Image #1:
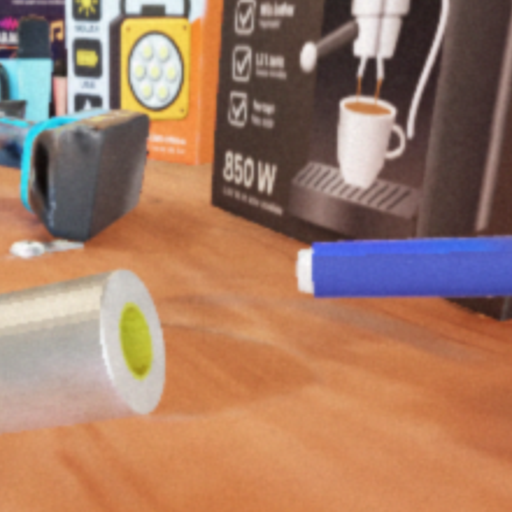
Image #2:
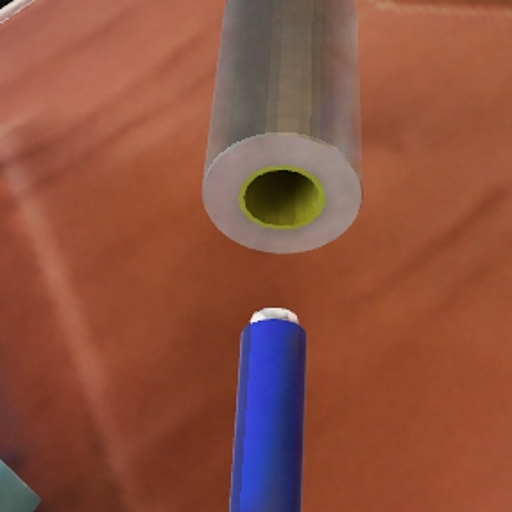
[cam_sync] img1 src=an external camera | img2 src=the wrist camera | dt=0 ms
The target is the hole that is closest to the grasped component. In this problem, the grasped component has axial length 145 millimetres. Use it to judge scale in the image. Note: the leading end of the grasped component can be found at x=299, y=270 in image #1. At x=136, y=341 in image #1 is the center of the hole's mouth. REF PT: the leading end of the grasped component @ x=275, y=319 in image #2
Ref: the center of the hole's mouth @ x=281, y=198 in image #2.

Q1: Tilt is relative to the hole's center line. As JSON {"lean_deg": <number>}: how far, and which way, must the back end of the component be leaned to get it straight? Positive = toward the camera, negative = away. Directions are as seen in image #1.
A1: {"lean_deg": 2}
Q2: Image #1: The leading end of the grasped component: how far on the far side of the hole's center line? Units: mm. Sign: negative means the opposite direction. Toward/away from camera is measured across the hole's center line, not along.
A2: -2.5
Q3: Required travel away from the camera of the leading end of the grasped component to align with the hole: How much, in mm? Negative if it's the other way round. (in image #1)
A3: 2.5
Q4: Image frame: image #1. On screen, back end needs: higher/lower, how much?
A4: Higher, 10°
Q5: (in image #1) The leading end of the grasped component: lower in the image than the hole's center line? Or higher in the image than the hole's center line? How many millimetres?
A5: higher, 7.3 mm
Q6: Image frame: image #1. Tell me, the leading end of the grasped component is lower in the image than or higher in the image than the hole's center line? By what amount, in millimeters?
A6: higher, 7.3 mm
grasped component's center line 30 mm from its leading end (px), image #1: x=488, y=267
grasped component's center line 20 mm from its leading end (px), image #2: x=267, y=449
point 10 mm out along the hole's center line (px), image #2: x=279, y=240
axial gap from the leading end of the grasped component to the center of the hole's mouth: 33.2 mm
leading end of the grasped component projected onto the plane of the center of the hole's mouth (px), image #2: x=282, y=164
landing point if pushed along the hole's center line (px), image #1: x=124, y=303
